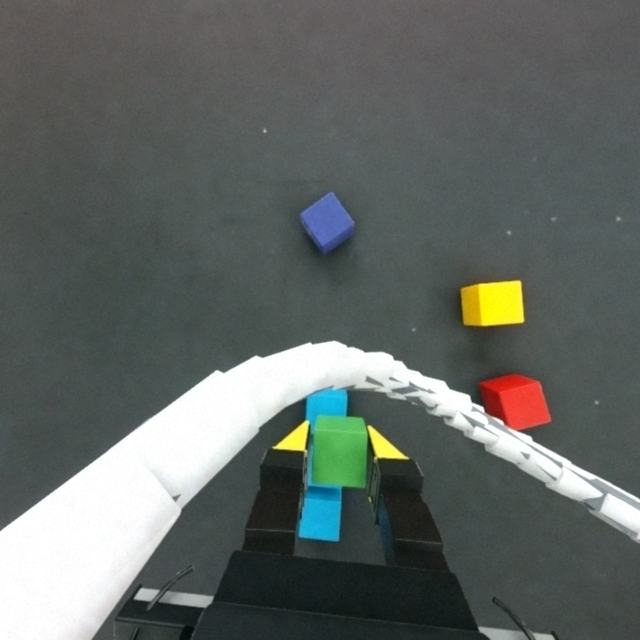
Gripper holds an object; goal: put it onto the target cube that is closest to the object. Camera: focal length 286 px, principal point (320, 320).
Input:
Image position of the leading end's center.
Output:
(338, 439)
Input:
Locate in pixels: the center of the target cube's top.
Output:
(325, 415)
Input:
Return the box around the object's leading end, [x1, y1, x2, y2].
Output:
[315, 414, 362, 464]
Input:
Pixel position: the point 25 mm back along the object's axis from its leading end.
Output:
(339, 454)
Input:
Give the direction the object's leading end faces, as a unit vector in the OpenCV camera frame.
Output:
[0.06, 0.06, 1.00]
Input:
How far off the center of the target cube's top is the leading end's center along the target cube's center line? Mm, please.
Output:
26.8 mm
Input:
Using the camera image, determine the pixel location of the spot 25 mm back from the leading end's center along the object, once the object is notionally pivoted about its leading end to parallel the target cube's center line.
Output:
(339, 457)
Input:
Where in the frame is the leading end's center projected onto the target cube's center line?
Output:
(324, 429)
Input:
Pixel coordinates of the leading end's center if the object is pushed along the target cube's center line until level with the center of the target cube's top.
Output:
(338, 424)
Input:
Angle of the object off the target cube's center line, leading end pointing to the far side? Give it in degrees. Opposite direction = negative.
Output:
+4
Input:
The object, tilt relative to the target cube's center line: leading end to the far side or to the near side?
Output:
Far side
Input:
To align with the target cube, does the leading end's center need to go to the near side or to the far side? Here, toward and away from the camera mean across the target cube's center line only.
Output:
Near side
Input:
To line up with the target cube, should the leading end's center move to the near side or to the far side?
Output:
Near side
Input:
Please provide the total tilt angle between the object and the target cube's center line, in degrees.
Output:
4°
